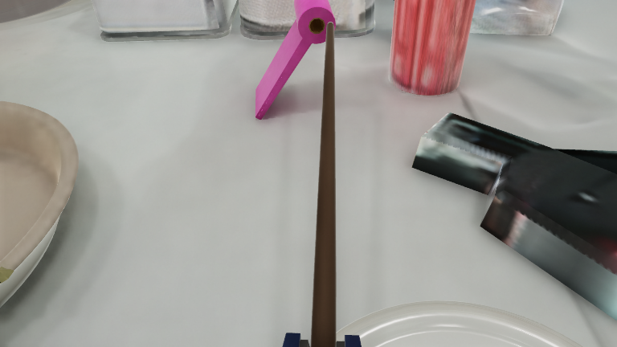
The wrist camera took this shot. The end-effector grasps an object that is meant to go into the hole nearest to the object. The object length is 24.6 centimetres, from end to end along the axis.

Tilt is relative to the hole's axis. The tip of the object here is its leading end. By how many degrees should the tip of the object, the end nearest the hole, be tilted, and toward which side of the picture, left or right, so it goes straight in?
10° to the left
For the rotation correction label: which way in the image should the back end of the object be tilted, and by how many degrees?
Right, 10°
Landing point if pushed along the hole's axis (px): [328, 17]
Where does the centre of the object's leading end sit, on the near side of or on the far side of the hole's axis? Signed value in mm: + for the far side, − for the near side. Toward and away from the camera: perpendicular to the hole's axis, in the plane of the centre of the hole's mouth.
-2.5
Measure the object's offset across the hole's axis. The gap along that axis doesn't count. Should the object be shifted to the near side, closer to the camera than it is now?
No
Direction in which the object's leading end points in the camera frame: [0.04, -0.75, 0.66]
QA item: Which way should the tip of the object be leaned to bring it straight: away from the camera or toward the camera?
The tip should be leaned 7° away from the camera.
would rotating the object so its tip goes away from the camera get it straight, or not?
yes
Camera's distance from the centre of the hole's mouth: 26.4 cm
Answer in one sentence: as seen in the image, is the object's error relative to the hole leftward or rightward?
Its error is rightward.
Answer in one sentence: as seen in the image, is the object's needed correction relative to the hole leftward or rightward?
Its needed correction is leftward.
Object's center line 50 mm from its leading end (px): [329, 81]
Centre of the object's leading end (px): [330, 24]
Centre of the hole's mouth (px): [316, 25]
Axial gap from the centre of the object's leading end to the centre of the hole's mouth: 10.4 mm
